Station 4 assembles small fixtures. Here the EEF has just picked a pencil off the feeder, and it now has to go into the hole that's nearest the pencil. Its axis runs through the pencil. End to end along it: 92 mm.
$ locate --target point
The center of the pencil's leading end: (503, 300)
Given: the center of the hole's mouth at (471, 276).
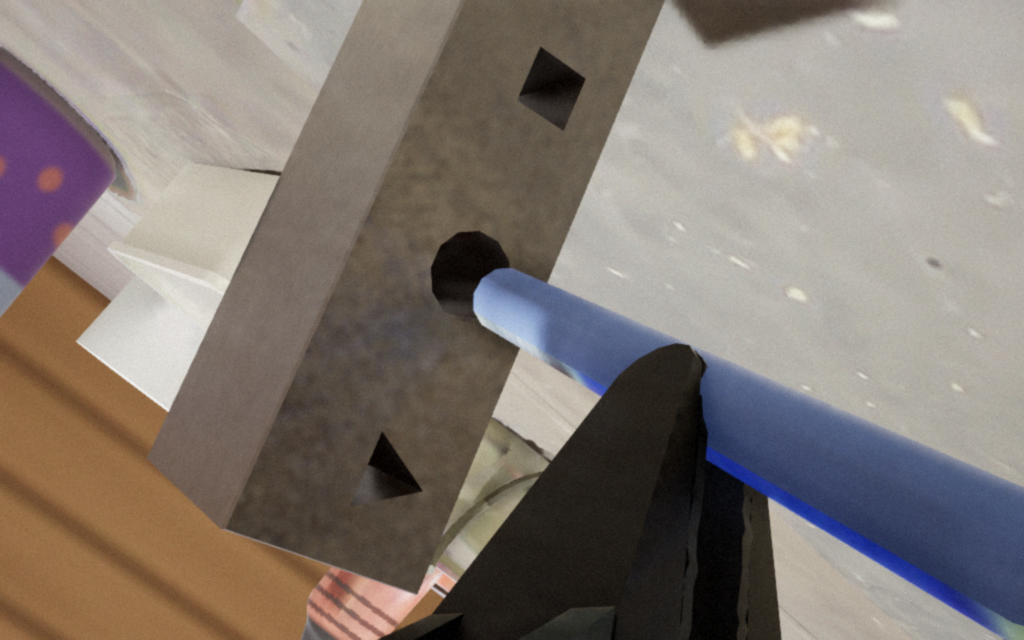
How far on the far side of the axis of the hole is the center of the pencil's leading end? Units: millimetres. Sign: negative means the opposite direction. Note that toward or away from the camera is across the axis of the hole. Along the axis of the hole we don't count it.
0.2
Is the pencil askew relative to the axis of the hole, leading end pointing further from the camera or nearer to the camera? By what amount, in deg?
further, 6°
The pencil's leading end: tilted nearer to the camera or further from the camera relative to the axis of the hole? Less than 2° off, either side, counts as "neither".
further
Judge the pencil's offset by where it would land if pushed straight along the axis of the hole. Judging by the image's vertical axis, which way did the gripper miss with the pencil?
Down
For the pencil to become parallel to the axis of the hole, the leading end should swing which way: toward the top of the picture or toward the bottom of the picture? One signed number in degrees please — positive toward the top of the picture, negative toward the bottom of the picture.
-9
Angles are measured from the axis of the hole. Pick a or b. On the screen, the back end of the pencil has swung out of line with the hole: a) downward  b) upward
a
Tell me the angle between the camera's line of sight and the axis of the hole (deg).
28°
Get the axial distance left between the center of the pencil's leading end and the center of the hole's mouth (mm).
8.6 mm
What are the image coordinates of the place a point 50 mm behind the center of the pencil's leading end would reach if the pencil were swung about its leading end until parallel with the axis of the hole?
(800, 325)
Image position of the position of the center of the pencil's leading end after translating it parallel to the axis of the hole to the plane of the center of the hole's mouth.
(471, 297)
